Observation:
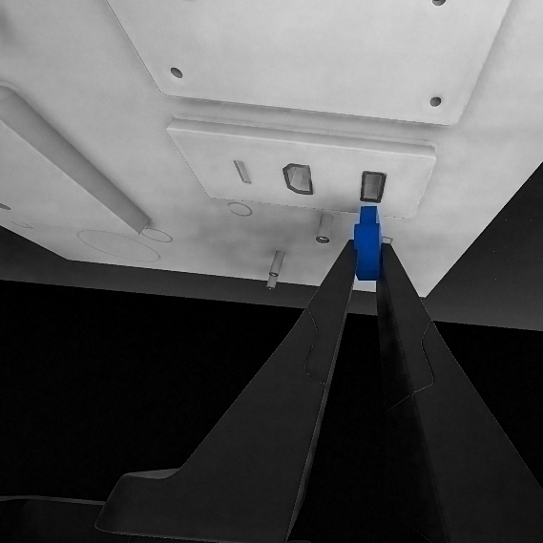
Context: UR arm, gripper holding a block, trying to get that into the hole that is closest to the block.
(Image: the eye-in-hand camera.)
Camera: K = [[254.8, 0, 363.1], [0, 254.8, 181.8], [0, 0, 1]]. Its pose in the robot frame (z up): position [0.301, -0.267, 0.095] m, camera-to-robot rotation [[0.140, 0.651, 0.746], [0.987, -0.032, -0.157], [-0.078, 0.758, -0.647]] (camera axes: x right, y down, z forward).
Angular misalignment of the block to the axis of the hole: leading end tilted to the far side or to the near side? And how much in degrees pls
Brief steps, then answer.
Leading end at x=371, y=218
20 mm back along its center line: x=369, y=260
If it were straight, that would be at x=368, y=261
The difference has a component of 0.6 px to the near side
At about 1.04 px/mm, that's 0.6 / 1.04 = 0.6 mm
Its rear end leans asin(0.6 / 20) = 2° that way, so its leading end points to the far side
=> 2° to the far side
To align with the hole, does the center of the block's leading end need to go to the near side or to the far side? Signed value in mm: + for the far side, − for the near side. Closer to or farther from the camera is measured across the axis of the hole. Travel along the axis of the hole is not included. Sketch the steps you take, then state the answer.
Leading end at x=371, y=218, hole at x=372, y=188
Gap along the axis ≈ 18.0 mm
Pushed straight in, it lands at x=373, y=187
Its miss has a component of 0.6 px to the near side
Scale that way ≈ 1.28 px/mm
Offset = 0.6 / 1.28 = 0.5 mm
=> 0.5
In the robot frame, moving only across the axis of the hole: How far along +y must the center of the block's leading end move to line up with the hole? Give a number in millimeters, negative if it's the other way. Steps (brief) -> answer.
Move right ≈ -0.6 mm, along [0.16, 0.99, 0.00]
Move to the far side ≈ 0.5 mm, along [0.99, -0.16, 0.00]
y: -0.6 × 0.99 + 0.5 × -0.16 = -0.7 mm
=> -0.7
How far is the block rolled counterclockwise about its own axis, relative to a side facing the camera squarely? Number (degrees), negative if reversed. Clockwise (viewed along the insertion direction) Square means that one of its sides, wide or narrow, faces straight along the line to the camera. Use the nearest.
9
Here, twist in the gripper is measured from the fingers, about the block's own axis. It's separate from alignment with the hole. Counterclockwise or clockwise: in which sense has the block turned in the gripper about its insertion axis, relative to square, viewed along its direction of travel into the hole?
Counterclockwise
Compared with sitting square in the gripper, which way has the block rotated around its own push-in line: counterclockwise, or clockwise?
It has rotated counterclockwise, by 15 degrees.
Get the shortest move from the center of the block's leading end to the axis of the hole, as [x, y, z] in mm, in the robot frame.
[0.4, -0.6, 0.0]
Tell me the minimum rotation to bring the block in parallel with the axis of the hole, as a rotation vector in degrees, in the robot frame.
[1, 2, 0]
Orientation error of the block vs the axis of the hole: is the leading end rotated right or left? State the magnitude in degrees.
0°
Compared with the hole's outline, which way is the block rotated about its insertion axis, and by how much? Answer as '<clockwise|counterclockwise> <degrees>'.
counterclockwise 13
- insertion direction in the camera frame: [0.08, -0.76, 0.65]
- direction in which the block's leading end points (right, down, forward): [0.07, -0.74, 0.67]
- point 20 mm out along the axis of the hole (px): x=369, y=222
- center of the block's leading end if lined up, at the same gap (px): x=370, y=218
